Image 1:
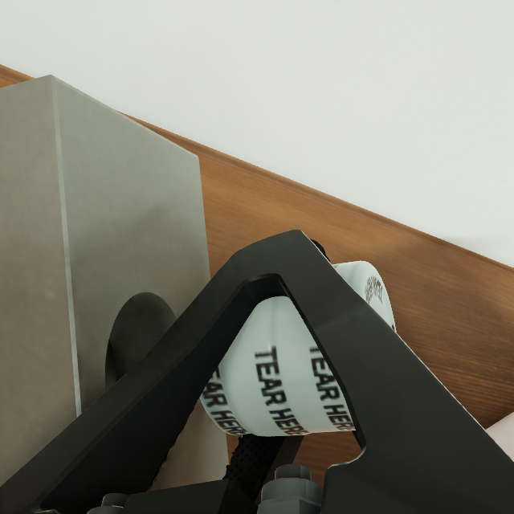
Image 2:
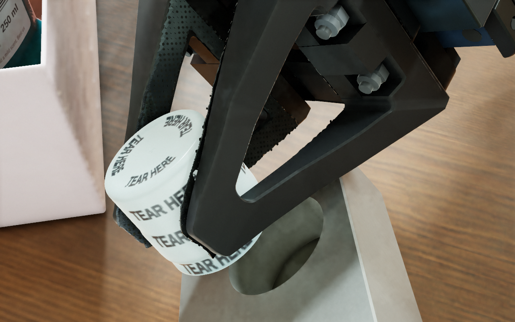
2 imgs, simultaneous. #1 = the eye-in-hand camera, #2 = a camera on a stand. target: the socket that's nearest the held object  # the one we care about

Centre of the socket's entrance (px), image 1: (152, 374)
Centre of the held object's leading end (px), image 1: (229, 356)
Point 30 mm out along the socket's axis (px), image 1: (293, 364)
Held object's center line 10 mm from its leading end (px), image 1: (272, 352)
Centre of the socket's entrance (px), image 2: (274, 243)
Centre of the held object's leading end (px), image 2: (222, 230)
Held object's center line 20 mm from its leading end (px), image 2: (180, 182)
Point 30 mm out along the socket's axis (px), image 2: (204, 178)
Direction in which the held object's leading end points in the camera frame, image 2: [0.52, 0.67, 0.53]
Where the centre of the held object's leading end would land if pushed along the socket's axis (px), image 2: (254, 259)
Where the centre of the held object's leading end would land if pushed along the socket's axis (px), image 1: (168, 361)
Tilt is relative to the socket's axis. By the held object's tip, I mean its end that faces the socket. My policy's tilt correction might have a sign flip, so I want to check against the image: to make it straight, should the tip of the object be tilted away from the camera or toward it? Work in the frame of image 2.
The tip should be tilted toward the camera.
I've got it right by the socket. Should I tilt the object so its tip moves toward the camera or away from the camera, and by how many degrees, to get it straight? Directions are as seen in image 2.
Tip toward the camera, 5.0°
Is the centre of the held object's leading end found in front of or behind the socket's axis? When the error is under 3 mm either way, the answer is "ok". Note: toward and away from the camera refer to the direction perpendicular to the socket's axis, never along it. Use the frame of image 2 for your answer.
ok
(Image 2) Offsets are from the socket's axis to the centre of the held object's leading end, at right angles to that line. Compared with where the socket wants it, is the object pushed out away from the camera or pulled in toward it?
Pushed out
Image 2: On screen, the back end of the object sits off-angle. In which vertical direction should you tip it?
Down
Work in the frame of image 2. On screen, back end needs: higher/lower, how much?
Lower, 5.8°
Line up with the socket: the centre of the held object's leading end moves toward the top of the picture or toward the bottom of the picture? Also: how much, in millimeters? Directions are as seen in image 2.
Up, 7.2 mm
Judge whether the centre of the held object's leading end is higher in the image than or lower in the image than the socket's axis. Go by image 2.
Lower
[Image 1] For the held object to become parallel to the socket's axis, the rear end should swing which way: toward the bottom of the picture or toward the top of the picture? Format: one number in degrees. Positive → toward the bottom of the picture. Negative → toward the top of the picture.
0.9
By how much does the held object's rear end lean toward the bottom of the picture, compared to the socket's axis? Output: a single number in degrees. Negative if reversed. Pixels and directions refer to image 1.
-0.9
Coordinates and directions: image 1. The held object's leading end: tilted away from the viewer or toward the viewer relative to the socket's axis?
Away
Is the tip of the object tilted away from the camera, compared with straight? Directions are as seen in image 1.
Yes
